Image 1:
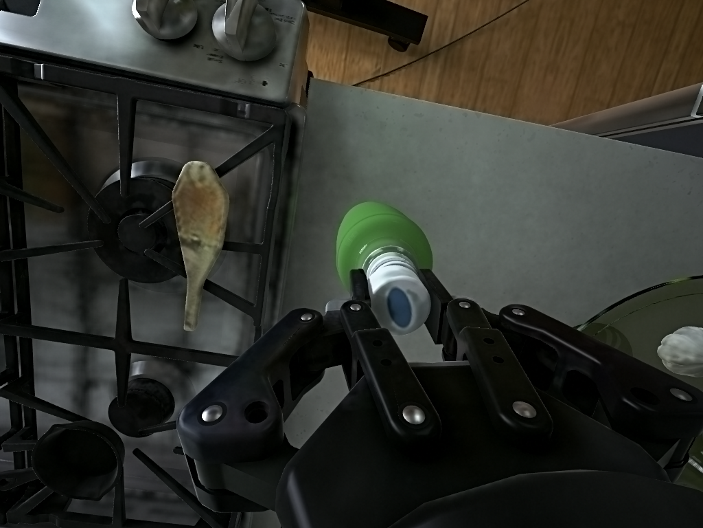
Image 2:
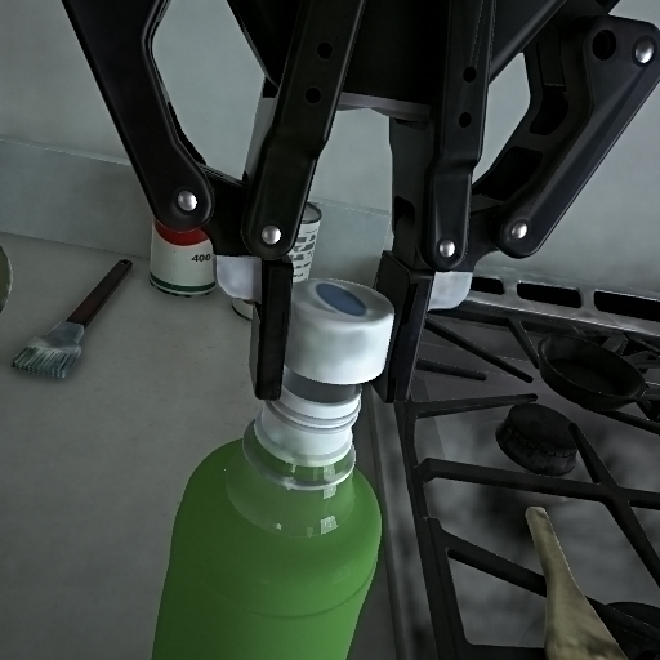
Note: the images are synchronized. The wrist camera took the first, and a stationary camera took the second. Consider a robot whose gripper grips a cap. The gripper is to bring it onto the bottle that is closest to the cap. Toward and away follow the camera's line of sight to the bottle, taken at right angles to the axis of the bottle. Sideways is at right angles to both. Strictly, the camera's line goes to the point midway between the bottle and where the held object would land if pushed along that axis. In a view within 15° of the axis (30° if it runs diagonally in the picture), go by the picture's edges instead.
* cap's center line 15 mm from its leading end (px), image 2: [339, 305]
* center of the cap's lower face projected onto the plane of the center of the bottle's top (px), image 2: [325, 375]
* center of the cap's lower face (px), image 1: [392, 293]
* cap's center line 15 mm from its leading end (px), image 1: [398, 306]
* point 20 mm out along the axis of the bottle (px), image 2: [331, 315]
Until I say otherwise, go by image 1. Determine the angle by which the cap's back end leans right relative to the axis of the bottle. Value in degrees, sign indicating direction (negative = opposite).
1
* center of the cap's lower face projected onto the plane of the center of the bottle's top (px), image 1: [390, 289]
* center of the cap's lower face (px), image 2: [330, 355]
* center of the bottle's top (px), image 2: [316, 377]
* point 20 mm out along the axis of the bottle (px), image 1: [402, 300]
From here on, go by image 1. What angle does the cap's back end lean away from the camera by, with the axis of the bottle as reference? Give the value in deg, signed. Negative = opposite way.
4
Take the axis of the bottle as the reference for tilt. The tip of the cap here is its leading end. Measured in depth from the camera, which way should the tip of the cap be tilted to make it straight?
Away from the camera
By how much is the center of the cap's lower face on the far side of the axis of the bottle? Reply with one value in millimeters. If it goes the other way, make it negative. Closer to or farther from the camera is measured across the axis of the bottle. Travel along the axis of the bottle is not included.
0
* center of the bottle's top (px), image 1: [396, 286]
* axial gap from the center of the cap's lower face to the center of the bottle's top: 7 mm
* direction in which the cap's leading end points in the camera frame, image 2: [-0.15, 0.89, 0.44]
